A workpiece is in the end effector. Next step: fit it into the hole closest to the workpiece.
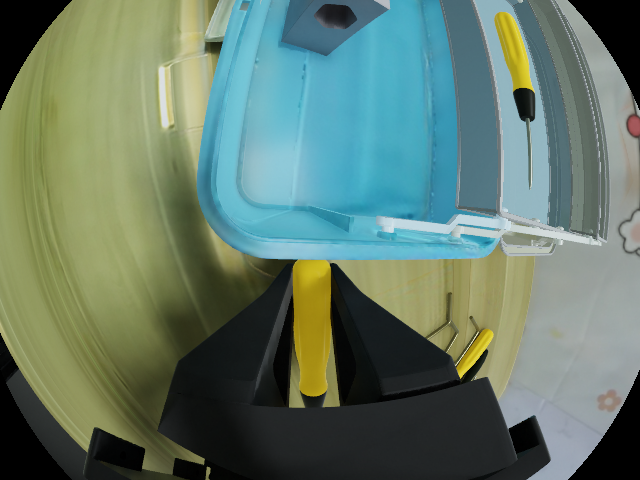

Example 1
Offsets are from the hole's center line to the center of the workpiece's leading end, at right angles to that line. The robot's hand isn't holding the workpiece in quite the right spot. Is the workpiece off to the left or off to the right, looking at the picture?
It's off to the left.
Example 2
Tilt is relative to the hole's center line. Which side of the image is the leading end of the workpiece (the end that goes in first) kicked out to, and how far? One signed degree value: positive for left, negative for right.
4°
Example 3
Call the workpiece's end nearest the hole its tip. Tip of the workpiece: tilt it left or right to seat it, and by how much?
Right by 4°
